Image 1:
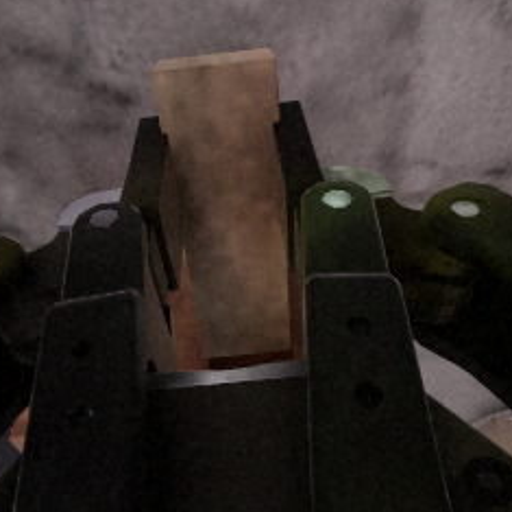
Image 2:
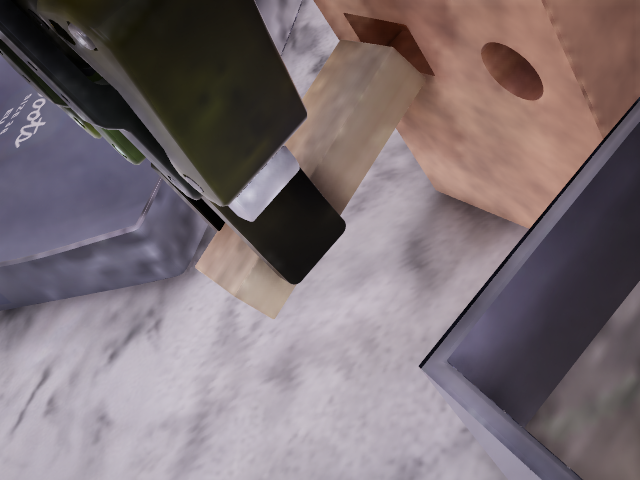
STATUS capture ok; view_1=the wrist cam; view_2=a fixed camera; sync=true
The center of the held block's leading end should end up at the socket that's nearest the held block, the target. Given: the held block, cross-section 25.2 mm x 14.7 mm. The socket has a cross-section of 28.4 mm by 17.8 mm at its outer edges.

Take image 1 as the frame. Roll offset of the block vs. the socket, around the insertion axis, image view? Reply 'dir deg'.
ccw 3.7
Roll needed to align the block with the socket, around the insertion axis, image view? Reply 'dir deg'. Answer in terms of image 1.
cw 3.7
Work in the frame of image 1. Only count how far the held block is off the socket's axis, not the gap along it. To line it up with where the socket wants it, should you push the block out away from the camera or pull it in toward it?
Pull in
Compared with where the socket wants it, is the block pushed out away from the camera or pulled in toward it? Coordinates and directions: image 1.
Pushed out
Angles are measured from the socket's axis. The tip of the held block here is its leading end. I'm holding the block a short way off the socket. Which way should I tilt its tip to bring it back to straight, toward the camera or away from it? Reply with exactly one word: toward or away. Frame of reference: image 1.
away
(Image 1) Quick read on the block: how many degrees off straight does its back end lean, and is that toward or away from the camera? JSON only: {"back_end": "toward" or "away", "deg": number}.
{"back_end": "away", "deg": 12.7}
